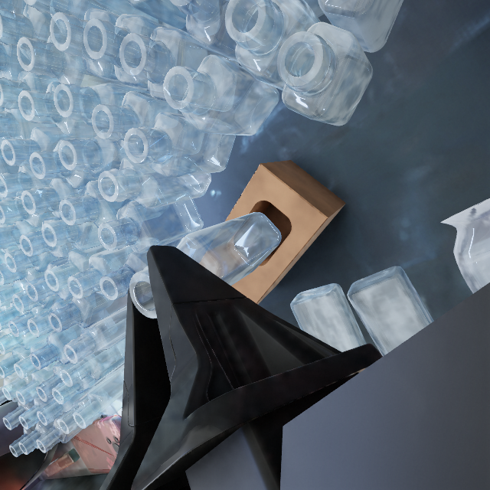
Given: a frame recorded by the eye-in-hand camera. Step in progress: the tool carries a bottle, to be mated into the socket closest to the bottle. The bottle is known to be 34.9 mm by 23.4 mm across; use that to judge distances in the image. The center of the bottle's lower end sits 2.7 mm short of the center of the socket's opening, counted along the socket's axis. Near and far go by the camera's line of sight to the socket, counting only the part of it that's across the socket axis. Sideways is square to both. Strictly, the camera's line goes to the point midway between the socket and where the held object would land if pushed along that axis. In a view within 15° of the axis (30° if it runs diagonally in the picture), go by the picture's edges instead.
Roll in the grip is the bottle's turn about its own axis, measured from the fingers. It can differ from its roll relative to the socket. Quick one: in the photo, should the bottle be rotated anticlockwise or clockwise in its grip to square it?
It should be rotated anticlockwise in its grip.

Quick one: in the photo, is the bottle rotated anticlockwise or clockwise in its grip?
It's rotated clockwise in its grip.

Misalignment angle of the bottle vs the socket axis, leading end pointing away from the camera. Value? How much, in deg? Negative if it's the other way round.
-1

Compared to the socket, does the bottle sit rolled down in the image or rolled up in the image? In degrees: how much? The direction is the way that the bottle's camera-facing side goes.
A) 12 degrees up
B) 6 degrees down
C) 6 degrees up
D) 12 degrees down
B

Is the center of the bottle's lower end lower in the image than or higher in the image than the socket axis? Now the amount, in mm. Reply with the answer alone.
lower, 1.9 mm

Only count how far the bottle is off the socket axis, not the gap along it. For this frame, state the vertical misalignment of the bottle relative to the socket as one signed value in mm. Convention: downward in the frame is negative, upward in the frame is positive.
-1.9 mm

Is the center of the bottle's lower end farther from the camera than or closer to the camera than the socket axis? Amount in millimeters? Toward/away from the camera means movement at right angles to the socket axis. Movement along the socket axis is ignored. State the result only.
farther, 4.4 mm

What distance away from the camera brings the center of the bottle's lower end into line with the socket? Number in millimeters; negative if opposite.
-4.4

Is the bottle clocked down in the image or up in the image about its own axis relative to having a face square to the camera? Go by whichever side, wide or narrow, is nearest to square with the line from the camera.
up
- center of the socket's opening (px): [261, 234]
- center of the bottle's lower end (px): [255, 241]
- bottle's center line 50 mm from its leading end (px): [200, 268]
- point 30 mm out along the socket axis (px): [235, 249]
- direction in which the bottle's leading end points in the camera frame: [0.51, -0.25, 0.83]
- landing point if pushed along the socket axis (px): [257, 240]
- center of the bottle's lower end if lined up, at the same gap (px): [259, 235]
